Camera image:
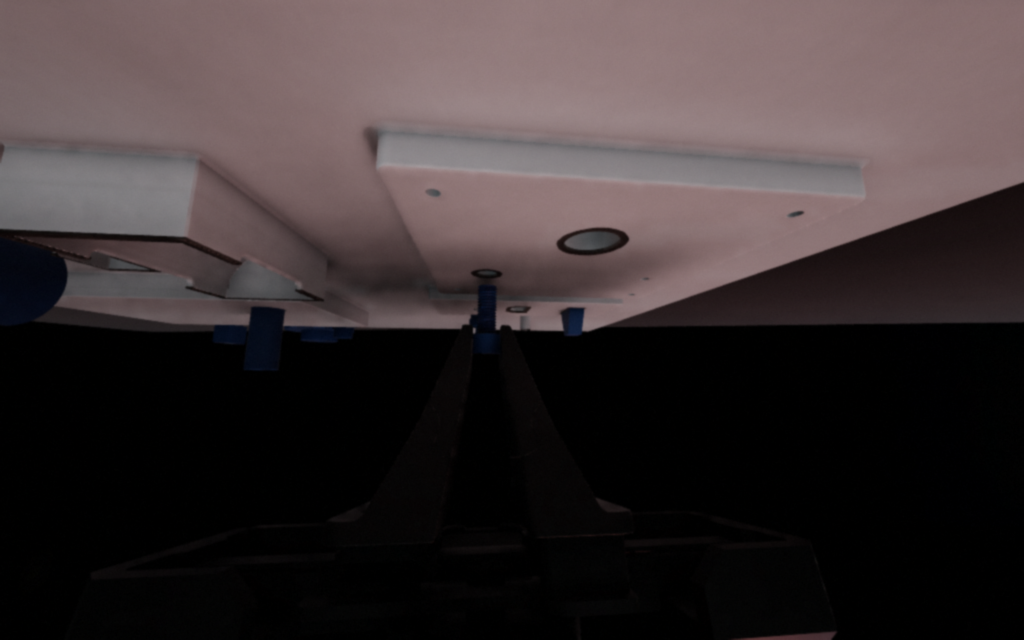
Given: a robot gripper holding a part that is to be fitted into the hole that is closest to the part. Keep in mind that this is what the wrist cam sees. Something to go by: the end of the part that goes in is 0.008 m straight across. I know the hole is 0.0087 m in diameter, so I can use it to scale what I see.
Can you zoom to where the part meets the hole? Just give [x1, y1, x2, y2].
[410, 220, 540, 350]
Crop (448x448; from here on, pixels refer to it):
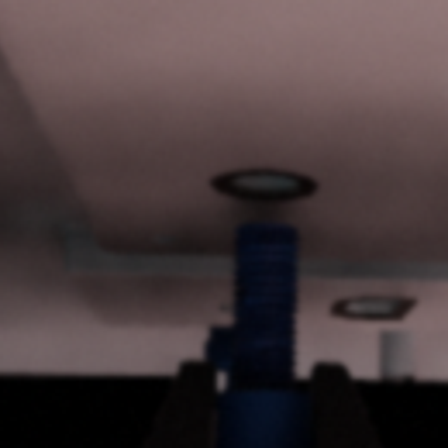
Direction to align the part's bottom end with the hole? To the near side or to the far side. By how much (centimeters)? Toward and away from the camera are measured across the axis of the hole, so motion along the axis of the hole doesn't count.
Near side, 0.3 cm
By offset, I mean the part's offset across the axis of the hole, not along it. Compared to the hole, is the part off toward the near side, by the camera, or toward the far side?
Toward the far side, 3 mm.
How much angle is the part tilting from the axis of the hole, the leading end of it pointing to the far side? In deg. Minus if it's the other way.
-2
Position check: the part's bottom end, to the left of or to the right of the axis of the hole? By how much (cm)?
0.0 cm
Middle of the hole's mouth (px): (264, 186)
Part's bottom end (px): (267, 230)
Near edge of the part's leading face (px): (267, 222)
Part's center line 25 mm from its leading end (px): (262, 433)
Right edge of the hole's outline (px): (301, 187)
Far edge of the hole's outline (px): (264, 196)
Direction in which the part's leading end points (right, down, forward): [0.01, -0.99, 0.12]
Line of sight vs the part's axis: 77°
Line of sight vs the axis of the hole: 73°
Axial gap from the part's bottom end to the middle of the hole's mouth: 0.5 cm
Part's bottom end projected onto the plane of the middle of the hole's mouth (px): (268, 193)
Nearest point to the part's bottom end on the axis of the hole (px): (264, 223)
